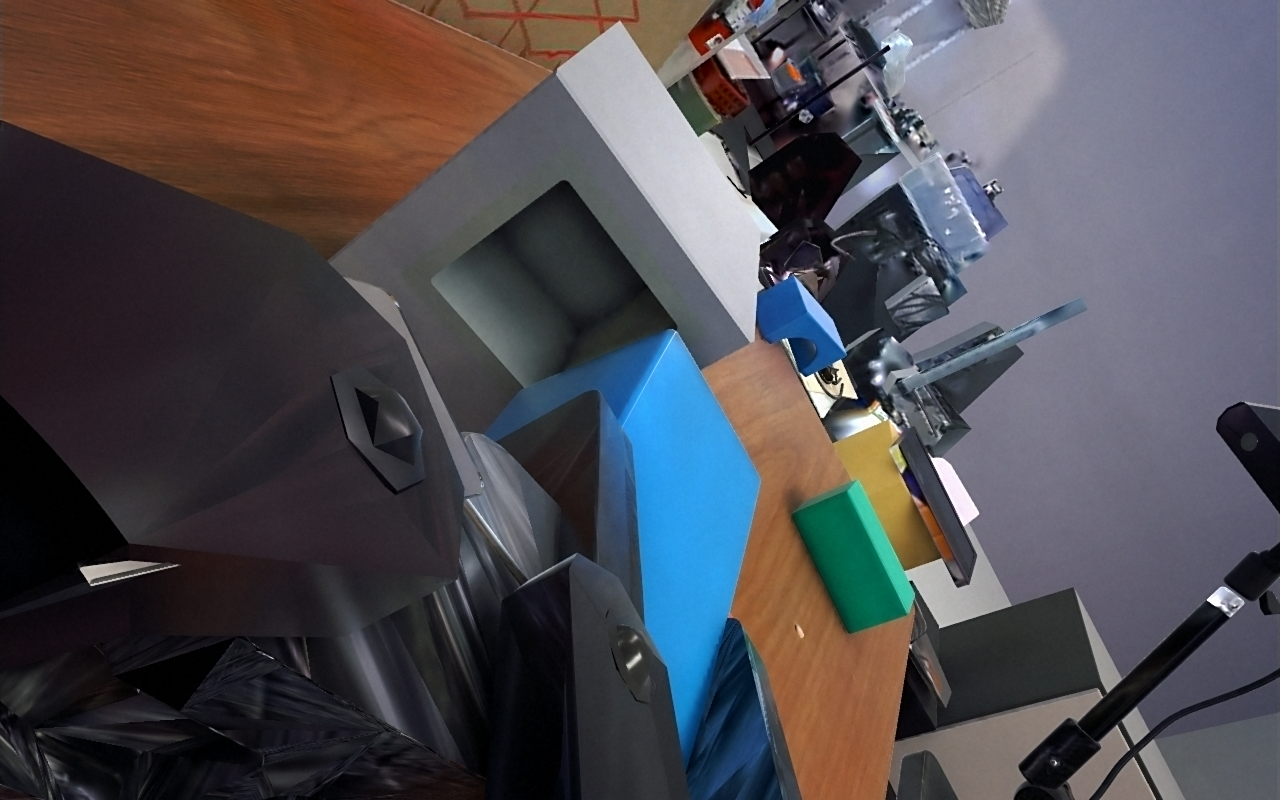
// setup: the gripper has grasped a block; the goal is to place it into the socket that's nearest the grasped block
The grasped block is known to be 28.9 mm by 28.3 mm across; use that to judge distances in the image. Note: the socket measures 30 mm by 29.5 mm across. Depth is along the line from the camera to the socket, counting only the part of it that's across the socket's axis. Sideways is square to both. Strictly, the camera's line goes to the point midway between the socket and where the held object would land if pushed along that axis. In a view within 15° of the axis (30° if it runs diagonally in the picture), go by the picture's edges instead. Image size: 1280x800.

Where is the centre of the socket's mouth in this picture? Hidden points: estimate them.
(553, 304)

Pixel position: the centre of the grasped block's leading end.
(639, 432)

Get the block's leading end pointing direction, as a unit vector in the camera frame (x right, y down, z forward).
[0.28, -0.52, 0.81]

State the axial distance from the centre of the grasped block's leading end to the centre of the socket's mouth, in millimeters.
15.4

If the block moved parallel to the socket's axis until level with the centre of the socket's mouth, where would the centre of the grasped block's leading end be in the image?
(653, 380)

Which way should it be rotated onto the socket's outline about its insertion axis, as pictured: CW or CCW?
CCW

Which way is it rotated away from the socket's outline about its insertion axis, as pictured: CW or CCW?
CW

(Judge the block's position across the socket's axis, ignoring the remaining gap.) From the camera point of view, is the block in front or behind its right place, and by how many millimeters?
Behind, 6.5 mm

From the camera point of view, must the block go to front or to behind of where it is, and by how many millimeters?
To front, 6.5 mm

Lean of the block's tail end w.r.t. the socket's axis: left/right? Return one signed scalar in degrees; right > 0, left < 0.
-7

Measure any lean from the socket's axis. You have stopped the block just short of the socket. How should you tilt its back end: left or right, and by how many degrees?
Right, 7°
